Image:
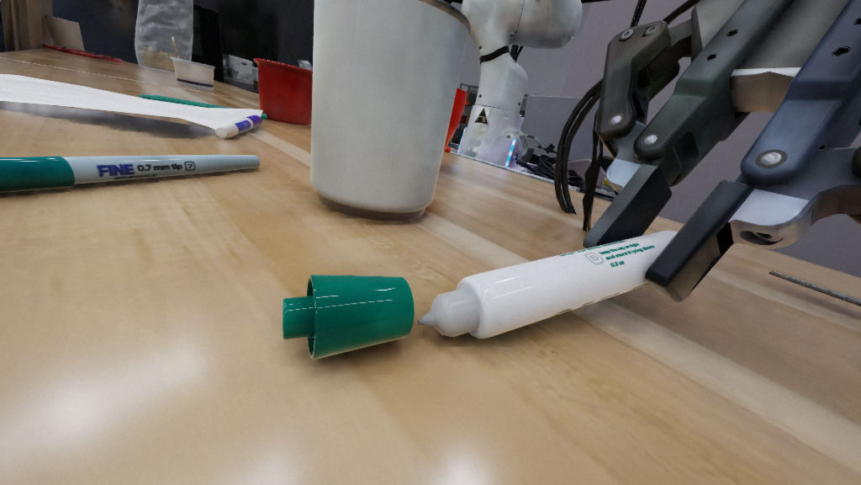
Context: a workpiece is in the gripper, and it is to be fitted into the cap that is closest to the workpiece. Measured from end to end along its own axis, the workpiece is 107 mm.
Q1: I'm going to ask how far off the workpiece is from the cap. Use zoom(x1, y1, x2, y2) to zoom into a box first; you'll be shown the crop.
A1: zoom(320, 260, 520, 460)
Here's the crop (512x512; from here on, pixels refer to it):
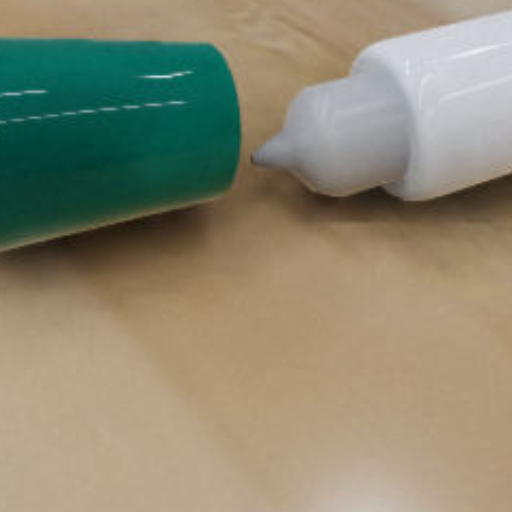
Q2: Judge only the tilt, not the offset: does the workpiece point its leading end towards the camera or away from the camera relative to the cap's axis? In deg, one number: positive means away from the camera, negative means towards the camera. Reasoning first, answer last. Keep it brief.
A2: Leading end at (252, 160)
30 mm back along its center line: (492, 93)
If it were straight, that would be at (480, 129)
The difference has a component of 21.5 px towards the camera
At about 5.75 px/mm, that's 21.5 / 5.75 = 3.7 mm
Its tail end leans asin(3.7 / 30) = 7° that way, so its leading end points away from the camera
=> 7
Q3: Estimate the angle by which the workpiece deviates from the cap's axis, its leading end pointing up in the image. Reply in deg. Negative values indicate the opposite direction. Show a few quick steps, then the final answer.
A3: Leading end at (252, 160)
30 mm back along its center line: (492, 93)
If it were straight, that would be at (480, 129)
The difference has a component of 34.4 px up in the image
At about 8.74 px/mm, that's 34.4 / 8.74 = 3.9 mm
Its tail end leans asin(3.9 / 30) = 7° that way, so its leading end points down in the image
=> -7
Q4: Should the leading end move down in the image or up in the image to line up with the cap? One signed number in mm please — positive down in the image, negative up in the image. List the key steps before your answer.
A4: Leading end at (252, 160), cap at (210, 118)
Gap along the axis ≈ 4.5 mm
Pushed straight in, it lands at (210, 166)
Its miss has a component of 47.3 px down in the image
Scale that way ≈ 10.4 px/mm
Offset = 47.3 / 10.4 = 4.5 mm
=> -4.5
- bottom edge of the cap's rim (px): (217, 190)
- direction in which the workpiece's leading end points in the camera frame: [-0.91, 0.16, -0.38]
